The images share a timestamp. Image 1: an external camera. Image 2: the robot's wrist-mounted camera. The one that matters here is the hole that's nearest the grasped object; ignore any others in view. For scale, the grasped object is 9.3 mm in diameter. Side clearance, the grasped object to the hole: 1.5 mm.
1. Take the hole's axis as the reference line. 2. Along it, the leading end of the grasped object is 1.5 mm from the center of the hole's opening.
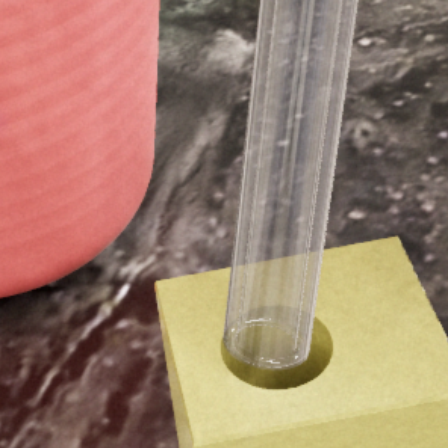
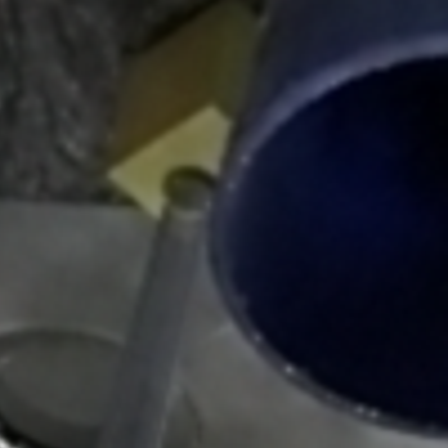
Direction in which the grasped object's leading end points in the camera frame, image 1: [-0.05, 0.93, 0.36]

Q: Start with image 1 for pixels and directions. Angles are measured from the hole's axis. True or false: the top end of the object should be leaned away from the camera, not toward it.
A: False

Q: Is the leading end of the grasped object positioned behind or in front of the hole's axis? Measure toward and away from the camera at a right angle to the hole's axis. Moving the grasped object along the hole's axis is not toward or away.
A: In front

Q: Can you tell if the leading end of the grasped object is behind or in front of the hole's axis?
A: In front
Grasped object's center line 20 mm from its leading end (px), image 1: (286, 180)
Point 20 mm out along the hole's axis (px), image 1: (264, 209)
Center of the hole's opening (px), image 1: (276, 346)
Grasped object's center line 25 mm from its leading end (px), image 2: (175, 257)
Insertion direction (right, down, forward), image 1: [0.15, 0.82, 0.55]
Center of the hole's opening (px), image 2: (191, 189)
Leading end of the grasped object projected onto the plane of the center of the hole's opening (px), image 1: (266, 353)
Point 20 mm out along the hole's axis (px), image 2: (177, 258)

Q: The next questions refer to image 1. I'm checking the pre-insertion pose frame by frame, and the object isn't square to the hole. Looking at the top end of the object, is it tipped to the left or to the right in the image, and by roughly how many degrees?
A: To the right, about 10°

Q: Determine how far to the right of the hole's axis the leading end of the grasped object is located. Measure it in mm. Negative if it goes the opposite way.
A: -1.1
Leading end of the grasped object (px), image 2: (188, 199)
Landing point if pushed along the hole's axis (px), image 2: (189, 194)
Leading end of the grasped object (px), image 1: (266, 344)
